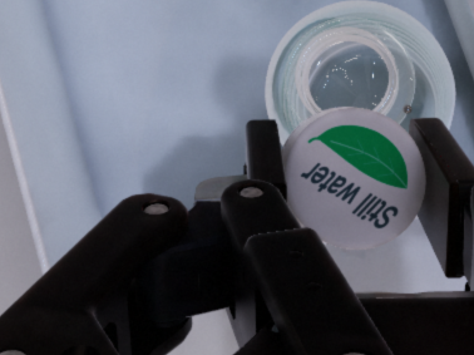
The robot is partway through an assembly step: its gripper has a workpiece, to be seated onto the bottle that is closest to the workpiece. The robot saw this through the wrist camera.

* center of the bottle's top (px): (344, 76)
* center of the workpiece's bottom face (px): (345, 175)
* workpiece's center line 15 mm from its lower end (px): (355, 178)
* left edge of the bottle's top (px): (293, 77)
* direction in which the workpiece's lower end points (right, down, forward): [0.04, 0.11, 0.99]
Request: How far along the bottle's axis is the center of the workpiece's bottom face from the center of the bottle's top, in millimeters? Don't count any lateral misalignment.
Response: Can't tell exactly from nearly end-on: about 0 to 17 mm. A side view would help.
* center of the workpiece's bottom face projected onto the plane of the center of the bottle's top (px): (346, 174)
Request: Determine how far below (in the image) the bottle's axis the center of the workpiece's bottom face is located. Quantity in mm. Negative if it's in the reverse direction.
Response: +24.5
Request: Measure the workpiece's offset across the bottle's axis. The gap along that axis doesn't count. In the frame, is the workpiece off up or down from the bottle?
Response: down
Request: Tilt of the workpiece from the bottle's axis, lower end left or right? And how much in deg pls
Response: left, 12 degrees
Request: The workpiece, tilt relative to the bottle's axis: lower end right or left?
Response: left
